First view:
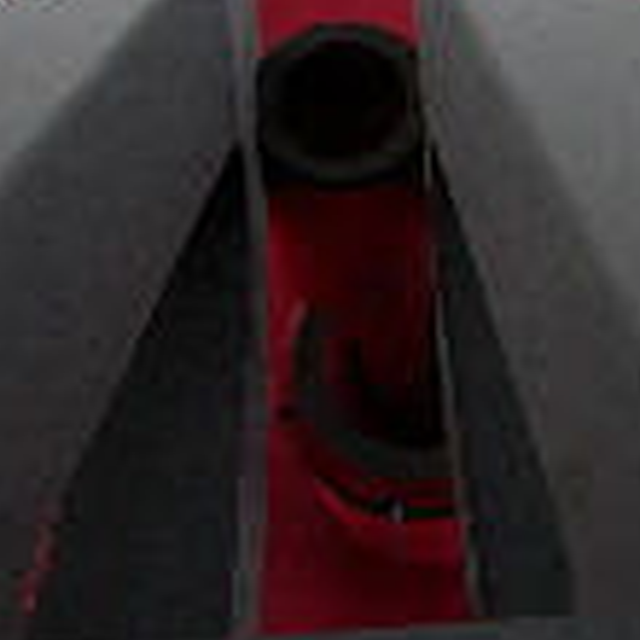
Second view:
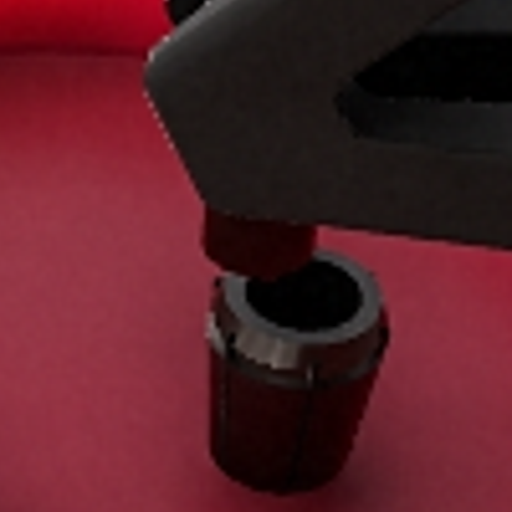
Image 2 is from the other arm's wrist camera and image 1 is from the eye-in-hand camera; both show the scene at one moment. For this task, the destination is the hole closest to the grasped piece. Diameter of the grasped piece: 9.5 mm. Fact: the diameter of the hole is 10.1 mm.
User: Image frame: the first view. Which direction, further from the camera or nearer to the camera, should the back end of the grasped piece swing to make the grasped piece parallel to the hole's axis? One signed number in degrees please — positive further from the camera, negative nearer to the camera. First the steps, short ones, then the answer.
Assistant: If it were straight, the grasped piece would be seen about 23° from end-on
It's seen about 27° from end-on
Its back end leans 27 - 23 = 4° further from the camera, so its lower end points nearer to the camera
So: -4

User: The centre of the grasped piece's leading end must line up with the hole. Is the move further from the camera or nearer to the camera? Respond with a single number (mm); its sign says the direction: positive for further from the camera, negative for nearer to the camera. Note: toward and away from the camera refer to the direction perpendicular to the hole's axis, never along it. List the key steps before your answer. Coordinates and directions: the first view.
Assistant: The first view: lower end at [357, 240], hole at [414, 356]
The second view: lower end at [258, 246], hole at [303, 293]
Let g be the gap along the axis, d the offset away from the first view's camera, and s the offset to the right in the first view
s ≈ -2.3 mm
In the first view it looks 6.3 mm out along the axis: 0.35 g + 0.94 d + 0.02 s = 6.3
In the second view it looks 3.4 mm out along the axis: 0.79 g - 0.03 d + 0.62 s = 3.4
Solving: g = 6.3 mm, d = 4.4 mm
So: -4.4

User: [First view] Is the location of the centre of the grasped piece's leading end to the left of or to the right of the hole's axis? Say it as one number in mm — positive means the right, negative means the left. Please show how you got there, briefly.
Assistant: Lower end at [357, 240], hole at [414, 356]
Gap along the axis ≈ 6.3 mm
Pushed straight in, it lands at [364, 285]
Its miss has a component of 41.7 px to the left
Scale that way ≈ 17.98 px/mm
Offset = 41.7 / 17.98 = 2.3 mm
So: -2.3

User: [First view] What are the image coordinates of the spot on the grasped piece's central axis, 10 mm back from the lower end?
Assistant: [346, 149]

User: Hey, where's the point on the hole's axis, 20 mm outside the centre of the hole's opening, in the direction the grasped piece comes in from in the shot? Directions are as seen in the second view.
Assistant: [336, 98]

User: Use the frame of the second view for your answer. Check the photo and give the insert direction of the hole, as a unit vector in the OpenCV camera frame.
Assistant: [0.00, 0.67, 0.75]

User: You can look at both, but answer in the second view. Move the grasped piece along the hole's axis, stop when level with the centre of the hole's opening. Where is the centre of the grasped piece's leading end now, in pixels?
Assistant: [249, 304]

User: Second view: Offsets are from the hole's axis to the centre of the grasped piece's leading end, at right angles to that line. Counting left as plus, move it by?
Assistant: -4.4 mm

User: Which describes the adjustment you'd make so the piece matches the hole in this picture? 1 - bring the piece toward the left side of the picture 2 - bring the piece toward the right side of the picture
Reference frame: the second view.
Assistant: 2
